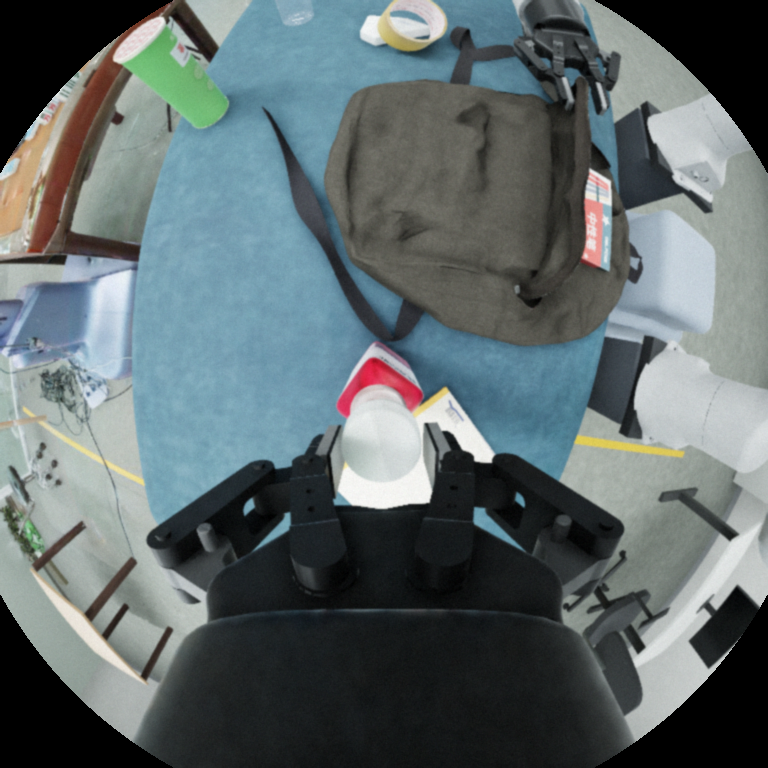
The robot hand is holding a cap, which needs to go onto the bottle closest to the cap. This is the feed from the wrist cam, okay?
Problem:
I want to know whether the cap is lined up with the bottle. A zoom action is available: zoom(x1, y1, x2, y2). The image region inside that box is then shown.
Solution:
zoom(320, 380, 440, 500)
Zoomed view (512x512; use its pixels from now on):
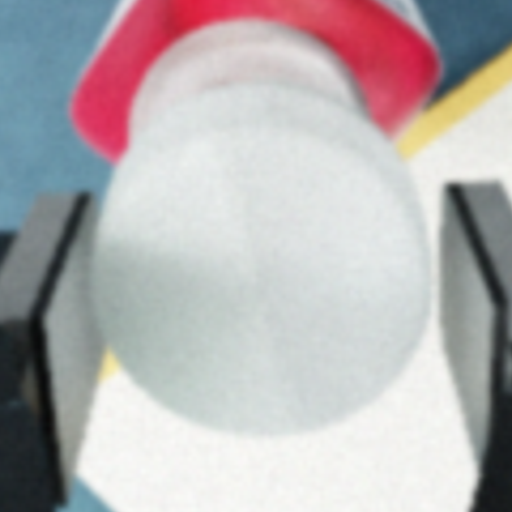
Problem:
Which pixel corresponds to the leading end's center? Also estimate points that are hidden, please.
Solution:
(264, 232)
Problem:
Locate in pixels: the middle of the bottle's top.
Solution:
(249, 181)
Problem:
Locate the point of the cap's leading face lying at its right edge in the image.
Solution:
(425, 233)
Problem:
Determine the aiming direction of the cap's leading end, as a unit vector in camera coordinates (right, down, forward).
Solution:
[0.00, -0.23, 0.97]
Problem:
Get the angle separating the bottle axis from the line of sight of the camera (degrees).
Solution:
21°
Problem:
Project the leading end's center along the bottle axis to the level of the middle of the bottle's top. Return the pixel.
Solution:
(263, 152)
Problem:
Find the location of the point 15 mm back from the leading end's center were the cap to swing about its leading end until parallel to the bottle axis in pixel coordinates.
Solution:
(264, 282)
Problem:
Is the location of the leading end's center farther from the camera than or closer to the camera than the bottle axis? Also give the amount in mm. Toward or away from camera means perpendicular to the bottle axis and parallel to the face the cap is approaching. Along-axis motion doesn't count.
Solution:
closer, 4.7 mm
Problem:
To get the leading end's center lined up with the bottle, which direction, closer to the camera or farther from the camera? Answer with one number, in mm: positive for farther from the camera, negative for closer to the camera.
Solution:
4.7
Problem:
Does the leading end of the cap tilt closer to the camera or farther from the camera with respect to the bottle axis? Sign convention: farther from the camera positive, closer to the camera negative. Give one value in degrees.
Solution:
0
